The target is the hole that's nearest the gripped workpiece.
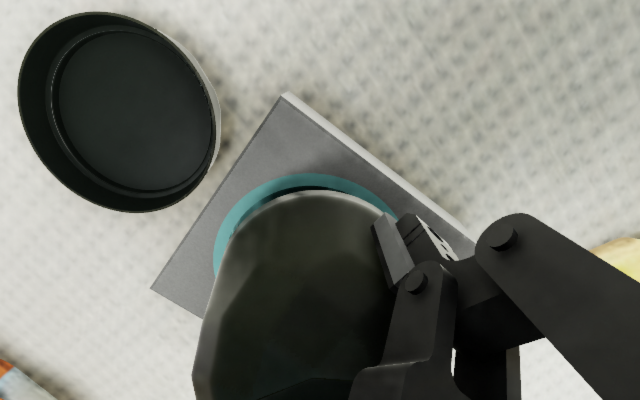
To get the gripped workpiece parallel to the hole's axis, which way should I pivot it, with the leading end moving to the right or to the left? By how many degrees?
Right, 4 degrees
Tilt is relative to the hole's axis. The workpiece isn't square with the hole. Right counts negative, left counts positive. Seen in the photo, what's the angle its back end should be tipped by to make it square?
4°
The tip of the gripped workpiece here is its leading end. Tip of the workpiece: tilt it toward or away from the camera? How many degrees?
Away, 4°
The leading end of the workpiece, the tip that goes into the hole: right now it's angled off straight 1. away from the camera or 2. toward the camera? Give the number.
2
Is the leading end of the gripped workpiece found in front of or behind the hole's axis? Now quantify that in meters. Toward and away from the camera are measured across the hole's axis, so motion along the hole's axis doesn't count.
In front, 0.005 m
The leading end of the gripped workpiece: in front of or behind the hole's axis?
In front
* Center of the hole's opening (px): [312, 269]
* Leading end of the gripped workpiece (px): [317, 277]
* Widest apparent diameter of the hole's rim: 175 px
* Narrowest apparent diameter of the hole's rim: 152 px
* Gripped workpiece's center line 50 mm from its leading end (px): [323, 388]
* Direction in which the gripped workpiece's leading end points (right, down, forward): [-0.04, -0.41, 0.91]
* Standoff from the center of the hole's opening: 0.014 m
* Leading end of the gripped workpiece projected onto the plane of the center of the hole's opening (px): [318, 260]
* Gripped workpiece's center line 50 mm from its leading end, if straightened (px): [311, 379]
